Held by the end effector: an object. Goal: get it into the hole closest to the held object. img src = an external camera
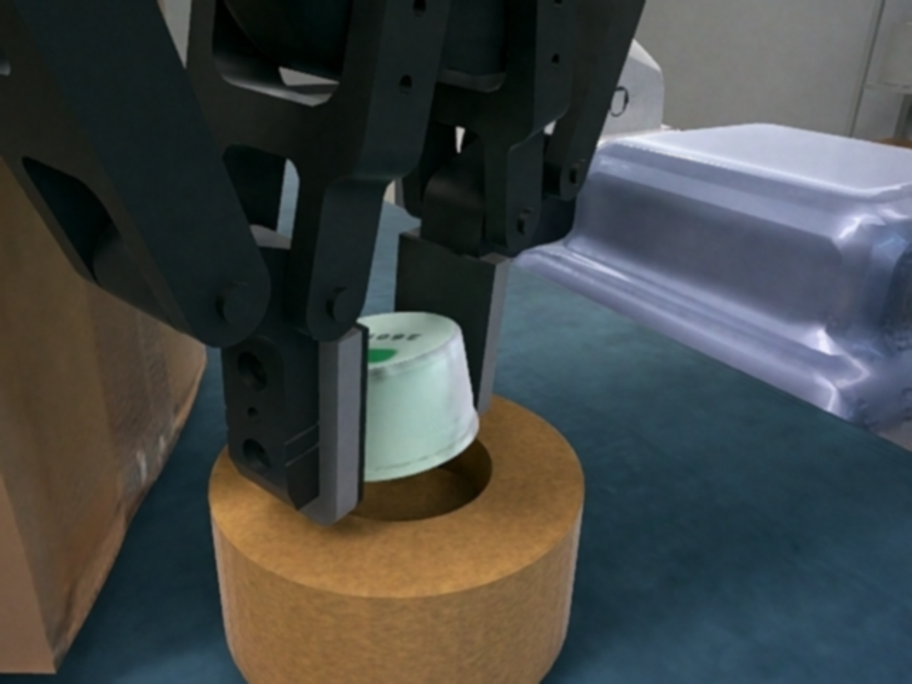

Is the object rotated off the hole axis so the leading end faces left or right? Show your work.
Leading end at (391,437)
20 mm back along its center line: (373,340)
If it were straight, that would be at (391,342)
The difference has a component of 17.9 px left
At about 5.51 px/mm, that's 17.9 / 5.51 = 3.2 mm
Its top leans asin(3.2 / 20) = 9° that way, so its leading end points right
Answer: Right

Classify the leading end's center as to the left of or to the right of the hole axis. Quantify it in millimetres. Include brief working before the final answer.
Leading end at (391,437), hole at (399,463)
Gap along the axis ≈ 7.0 mm
Pushed straight in, it lands at (391,467)
Its miss has a component of 8.0 px left
Scale that way ≈ 5.09 px/mm
Offset = 8.0 / 5.09 = 1.6 mm
Answer: Left, 1.6 mm

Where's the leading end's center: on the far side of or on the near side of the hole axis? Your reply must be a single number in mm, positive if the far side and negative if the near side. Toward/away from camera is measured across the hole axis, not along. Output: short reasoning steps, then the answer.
Leading end at (391,437), hole at (399,463)
Gap along the axis ≈ 7.0 mm
Pushed straight in, it lands at (391,467)
Its miss has a component of 4.5 px to the near side
Scale that way ≈ 2.87 px/mm
Offset = 4.5 / 2.87 = 1.6 mm
Answer: -1.6

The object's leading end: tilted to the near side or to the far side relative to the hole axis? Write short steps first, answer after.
If it were straight, the object would be seen about 58° from end-on
It's seen about 64° from end-on
Its top leans 64 - 58 = 6° to the far side, so its leading end points to the near side
Answer: Near side

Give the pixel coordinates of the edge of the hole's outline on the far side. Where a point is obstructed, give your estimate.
(399,416)

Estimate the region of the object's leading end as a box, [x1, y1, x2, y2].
[304, 400, 478, 482]

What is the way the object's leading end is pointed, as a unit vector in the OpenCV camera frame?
[0.14, 0.93, 0.33]

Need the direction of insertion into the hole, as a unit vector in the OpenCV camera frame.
[-0.03, 0.91, 0.42]

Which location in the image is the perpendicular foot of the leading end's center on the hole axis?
(400,432)
